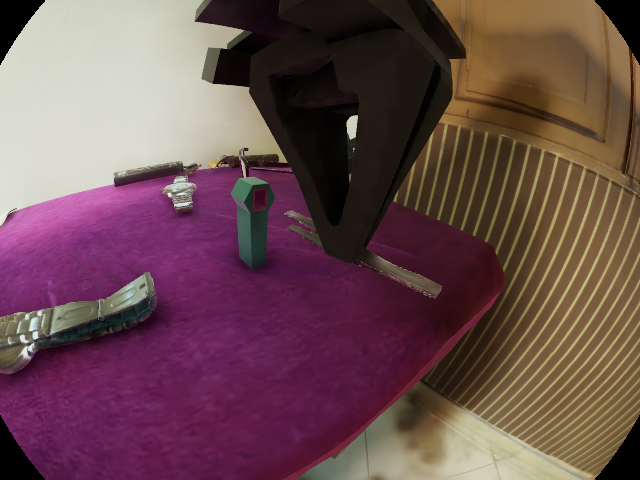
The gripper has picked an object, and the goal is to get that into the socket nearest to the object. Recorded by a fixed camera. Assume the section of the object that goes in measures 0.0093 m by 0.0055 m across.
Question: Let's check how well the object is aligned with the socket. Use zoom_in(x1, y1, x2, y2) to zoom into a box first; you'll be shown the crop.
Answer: zoom_in(240, 140, 340, 240)
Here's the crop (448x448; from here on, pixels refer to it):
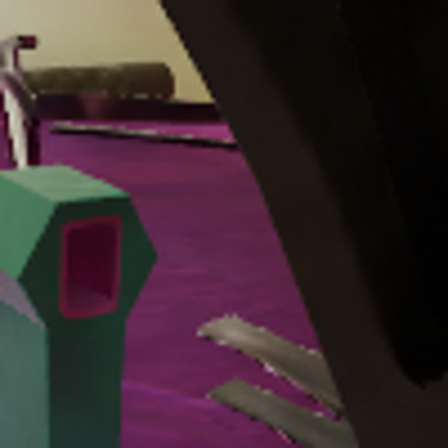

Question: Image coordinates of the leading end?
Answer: [215, 355]

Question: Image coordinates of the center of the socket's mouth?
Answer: [90, 267]

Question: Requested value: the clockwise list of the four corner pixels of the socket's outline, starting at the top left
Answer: [66, 229], [117, 222], [113, 304], [64, 313]

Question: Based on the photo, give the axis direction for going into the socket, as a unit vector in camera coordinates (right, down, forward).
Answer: [-0.67, -0.40, 0.62]

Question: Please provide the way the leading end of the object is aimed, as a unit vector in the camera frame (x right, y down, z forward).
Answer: [-0.70, -0.36, 0.61]

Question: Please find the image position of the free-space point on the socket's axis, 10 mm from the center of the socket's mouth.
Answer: [131, 290]

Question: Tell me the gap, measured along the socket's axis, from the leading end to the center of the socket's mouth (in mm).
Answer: 26 mm

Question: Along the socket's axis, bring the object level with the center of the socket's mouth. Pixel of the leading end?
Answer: [100, 288]

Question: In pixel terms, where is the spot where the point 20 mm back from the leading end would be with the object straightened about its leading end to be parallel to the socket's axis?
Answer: [329, 421]

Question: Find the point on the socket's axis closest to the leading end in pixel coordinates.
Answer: [205, 331]

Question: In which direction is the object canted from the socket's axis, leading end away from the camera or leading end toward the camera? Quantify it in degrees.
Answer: Toward, 1°

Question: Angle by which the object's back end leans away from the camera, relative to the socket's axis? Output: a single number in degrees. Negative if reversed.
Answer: +1

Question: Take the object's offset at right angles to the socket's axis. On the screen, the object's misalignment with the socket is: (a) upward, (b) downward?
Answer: (b) downward

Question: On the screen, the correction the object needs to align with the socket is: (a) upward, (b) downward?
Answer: (a) upward

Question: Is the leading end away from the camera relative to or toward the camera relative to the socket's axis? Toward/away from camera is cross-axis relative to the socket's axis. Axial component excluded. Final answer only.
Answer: Away

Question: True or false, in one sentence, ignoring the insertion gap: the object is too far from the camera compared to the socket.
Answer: True, it is too far from the camera.

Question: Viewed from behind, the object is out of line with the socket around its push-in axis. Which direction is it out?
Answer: Counterclockwise

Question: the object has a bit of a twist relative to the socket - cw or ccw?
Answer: ccw
